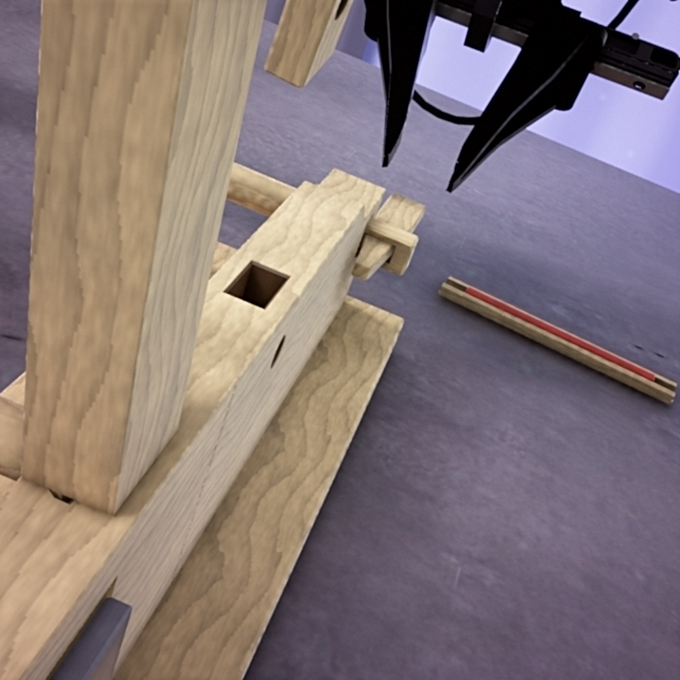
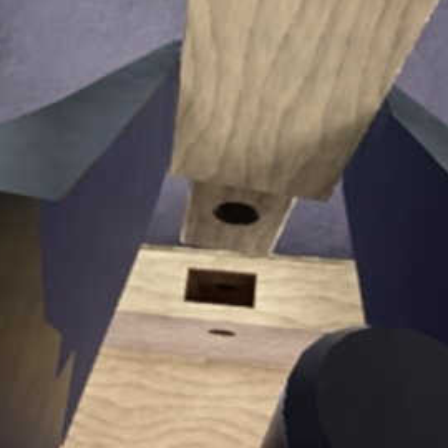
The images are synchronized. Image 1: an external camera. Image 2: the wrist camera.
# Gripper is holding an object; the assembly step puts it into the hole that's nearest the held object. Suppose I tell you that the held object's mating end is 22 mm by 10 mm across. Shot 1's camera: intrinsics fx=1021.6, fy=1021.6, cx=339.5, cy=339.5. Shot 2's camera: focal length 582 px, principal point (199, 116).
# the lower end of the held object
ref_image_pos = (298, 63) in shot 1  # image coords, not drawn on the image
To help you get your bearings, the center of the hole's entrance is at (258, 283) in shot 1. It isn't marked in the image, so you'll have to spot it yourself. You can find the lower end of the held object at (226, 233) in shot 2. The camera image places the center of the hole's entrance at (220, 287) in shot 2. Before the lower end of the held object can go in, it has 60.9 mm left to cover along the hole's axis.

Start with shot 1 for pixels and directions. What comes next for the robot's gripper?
Swing the object's upper end 3° left and 13° to the far side, pivoting on its lower end. Shift the object 6.8 mm right and 7.0 mm to the far side. Then guide it straight in.

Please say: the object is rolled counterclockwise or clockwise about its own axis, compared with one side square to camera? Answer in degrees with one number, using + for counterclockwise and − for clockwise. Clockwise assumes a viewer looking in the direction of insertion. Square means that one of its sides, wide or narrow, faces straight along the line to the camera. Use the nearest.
-11
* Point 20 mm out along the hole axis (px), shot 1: (279, 217)
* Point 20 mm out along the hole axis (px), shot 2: (213, 266)
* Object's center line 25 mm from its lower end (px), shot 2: (242, 179)
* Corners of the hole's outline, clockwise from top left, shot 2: (188, 268), (256, 273), (253, 307), (184, 300)
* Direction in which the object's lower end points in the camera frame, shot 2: [-0.10, 0.61, 0.79]
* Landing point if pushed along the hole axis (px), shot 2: (243, 305)
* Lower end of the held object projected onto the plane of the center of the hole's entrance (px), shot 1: (229, 287)

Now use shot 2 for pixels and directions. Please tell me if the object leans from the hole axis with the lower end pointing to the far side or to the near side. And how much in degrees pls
1° to the near side

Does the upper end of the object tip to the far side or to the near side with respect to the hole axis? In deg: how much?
1° to the far side
